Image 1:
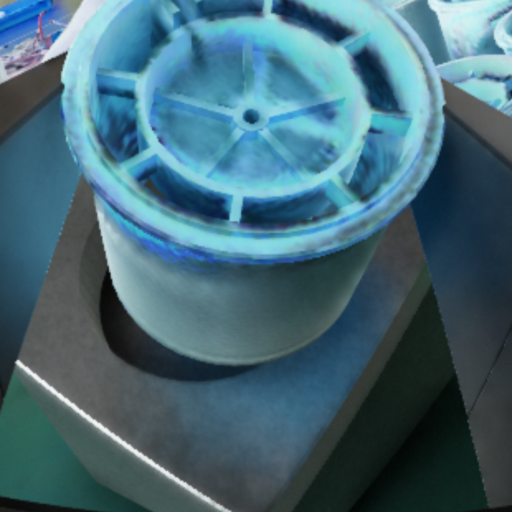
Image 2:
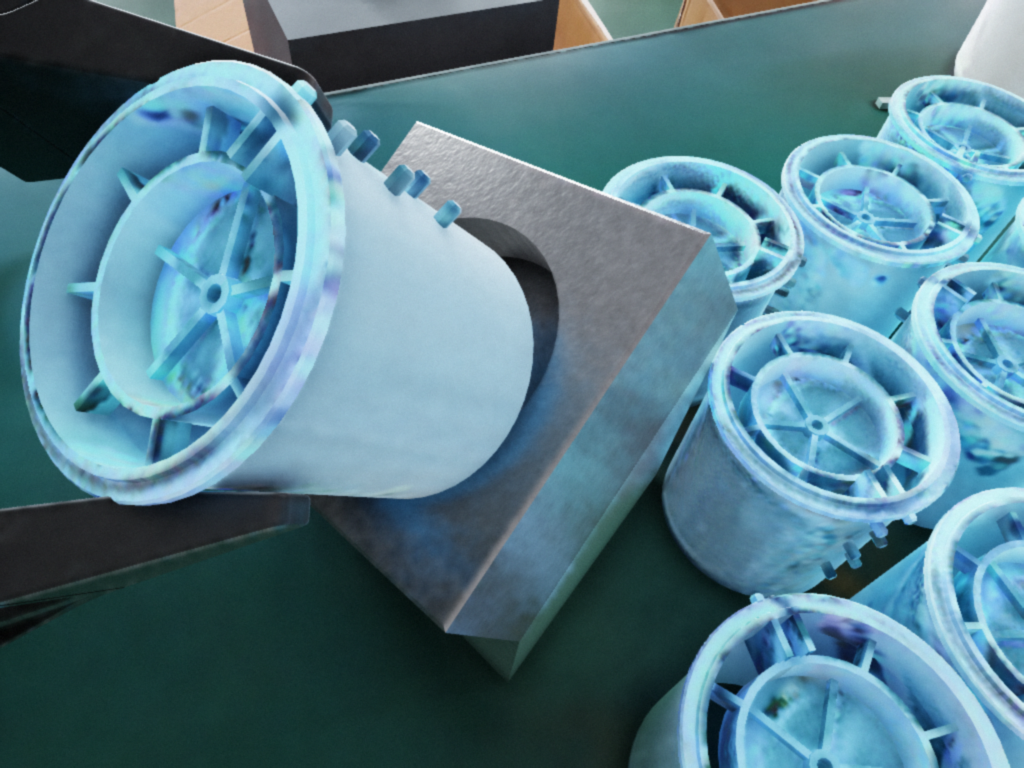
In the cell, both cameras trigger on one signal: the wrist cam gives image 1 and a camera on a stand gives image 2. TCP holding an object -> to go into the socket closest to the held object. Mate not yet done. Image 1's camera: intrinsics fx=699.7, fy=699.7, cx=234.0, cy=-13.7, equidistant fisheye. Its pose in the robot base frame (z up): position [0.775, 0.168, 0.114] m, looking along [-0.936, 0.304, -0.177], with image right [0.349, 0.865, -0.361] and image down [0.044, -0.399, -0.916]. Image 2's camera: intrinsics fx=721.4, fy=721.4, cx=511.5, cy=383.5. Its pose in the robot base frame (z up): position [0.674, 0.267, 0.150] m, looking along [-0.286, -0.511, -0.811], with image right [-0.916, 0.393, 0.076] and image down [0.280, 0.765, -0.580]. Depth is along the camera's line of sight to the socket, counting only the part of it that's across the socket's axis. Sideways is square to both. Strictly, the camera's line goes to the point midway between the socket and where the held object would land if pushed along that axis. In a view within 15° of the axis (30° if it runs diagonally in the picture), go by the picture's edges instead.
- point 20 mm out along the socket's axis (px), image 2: (373, 289)
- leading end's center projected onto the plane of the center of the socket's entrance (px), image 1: (237, 261)
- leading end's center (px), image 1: (234, 248)
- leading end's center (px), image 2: (411, 361)
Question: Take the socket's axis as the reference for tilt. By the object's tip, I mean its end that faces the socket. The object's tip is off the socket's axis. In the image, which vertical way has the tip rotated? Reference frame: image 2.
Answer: Up
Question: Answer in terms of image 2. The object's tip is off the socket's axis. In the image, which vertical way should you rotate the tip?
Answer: Down
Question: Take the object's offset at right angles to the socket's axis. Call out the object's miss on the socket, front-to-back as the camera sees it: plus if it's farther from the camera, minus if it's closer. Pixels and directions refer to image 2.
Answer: -5 mm
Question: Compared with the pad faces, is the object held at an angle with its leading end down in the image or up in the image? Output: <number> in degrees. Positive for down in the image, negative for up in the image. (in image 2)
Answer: 0
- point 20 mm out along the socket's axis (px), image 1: (183, 215)
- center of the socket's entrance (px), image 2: (432, 335)
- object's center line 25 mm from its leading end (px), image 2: (319, 329)
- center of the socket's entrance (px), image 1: (200, 262)
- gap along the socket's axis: 0.006 m
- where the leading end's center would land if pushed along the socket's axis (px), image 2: (427, 372)
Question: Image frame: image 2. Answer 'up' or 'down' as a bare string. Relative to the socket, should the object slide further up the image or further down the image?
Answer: up
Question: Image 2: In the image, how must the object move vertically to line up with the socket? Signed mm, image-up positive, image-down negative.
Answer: +6 mm
